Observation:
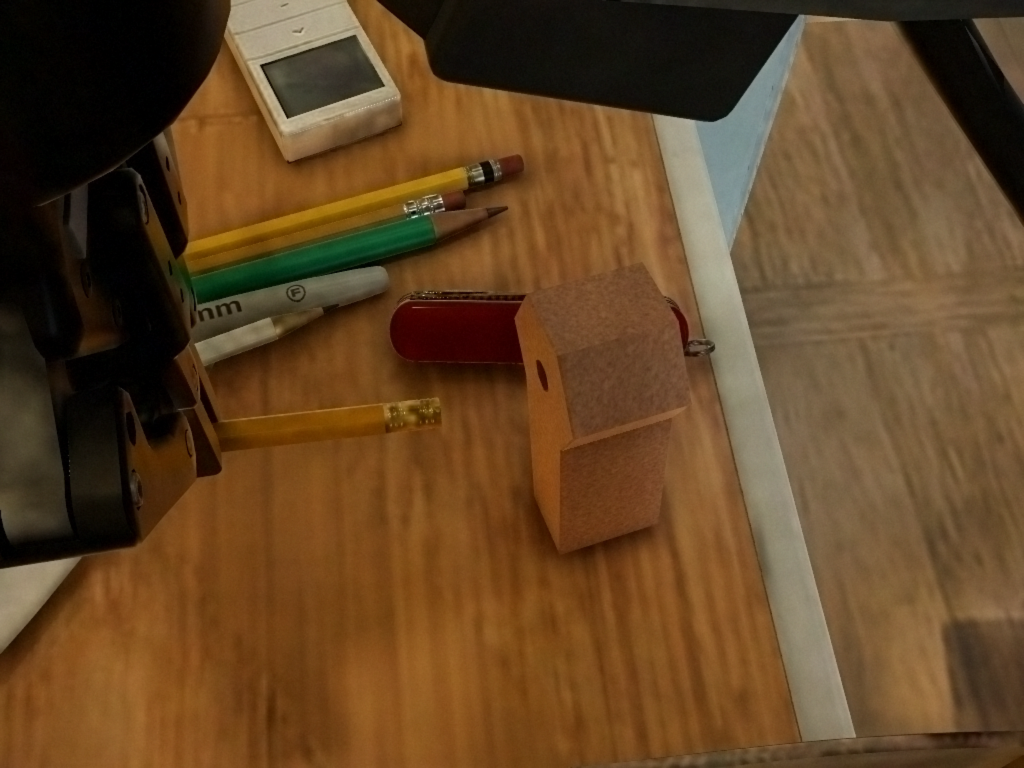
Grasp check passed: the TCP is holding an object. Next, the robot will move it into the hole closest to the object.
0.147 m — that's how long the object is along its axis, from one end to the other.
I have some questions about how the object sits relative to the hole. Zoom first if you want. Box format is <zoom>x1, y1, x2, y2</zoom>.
<zoom>340, 230, 630, 520</zoom>
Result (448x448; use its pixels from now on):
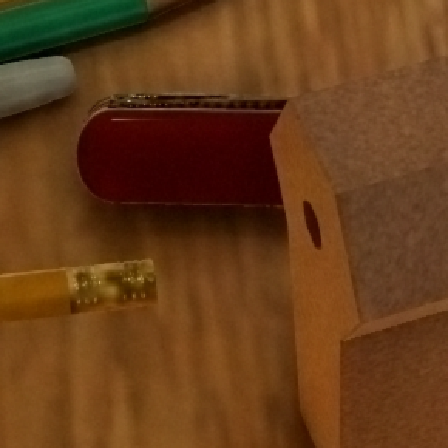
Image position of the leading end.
[154, 281]
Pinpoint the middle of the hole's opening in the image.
[312, 225]
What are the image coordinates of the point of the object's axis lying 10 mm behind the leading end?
[90, 288]
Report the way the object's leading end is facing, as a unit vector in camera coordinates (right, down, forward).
[0.99, -0.11, 0.13]
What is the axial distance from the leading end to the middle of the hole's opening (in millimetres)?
25.8
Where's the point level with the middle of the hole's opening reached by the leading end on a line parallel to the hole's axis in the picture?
[310, 236]
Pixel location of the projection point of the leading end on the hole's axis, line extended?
[154, 270]
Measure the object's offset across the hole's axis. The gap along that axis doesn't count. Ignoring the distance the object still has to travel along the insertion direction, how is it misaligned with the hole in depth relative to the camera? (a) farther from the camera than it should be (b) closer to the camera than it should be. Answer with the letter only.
a
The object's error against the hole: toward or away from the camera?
Away
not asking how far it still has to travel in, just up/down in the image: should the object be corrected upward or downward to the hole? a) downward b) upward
b
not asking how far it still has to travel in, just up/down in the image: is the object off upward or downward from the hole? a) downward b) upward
a
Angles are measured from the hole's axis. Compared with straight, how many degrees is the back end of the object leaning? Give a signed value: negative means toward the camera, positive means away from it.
+3°
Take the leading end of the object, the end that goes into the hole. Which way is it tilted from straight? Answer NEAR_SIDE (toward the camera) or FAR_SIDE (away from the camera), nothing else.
NEAR_SIDE
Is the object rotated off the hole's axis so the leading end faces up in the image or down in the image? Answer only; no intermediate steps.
Down
